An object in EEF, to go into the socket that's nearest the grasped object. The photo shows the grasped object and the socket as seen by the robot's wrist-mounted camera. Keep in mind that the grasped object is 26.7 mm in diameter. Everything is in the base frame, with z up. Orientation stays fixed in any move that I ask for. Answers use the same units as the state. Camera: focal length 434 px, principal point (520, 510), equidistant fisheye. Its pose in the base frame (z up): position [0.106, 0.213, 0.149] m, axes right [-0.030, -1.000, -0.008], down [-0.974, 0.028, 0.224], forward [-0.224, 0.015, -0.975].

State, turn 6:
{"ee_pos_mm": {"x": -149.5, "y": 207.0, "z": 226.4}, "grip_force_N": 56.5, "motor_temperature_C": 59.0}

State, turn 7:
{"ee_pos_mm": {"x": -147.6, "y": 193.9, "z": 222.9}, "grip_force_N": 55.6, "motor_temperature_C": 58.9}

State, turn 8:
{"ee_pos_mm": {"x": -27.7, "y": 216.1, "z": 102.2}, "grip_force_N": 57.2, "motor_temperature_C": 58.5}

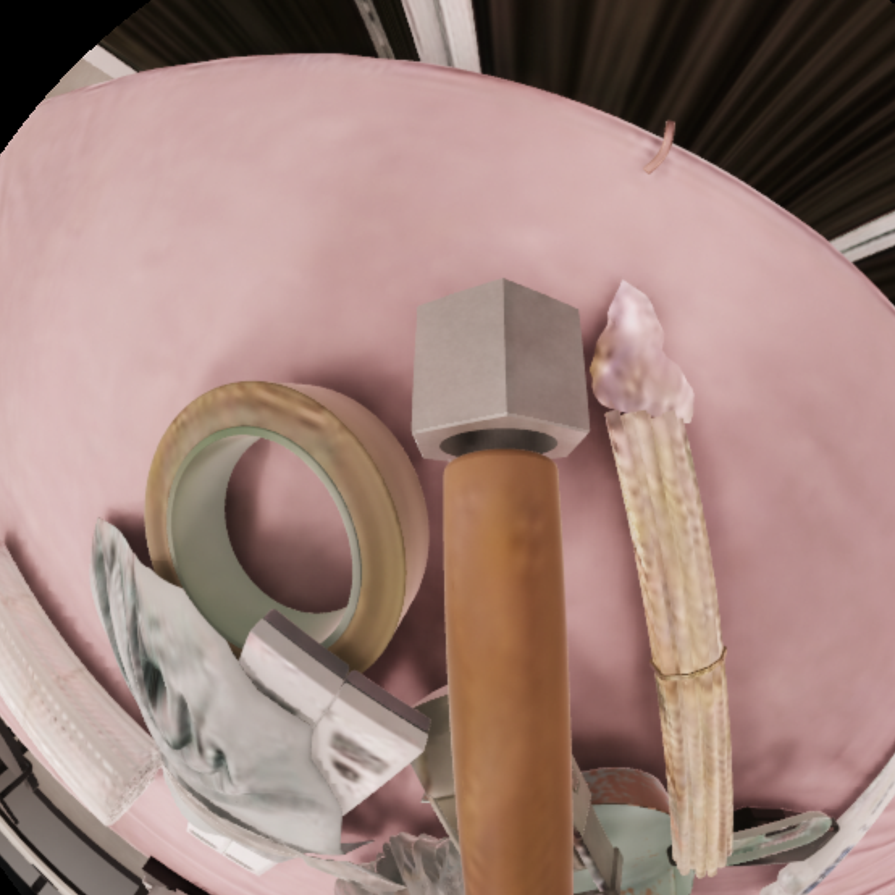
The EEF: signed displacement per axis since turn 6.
{"x": 121.8, "y": 9.1, "z": -124.2}

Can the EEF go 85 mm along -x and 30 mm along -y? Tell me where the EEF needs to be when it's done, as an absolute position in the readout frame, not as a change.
{"x": -112.7, "y": 186.1, "z": 102.2}
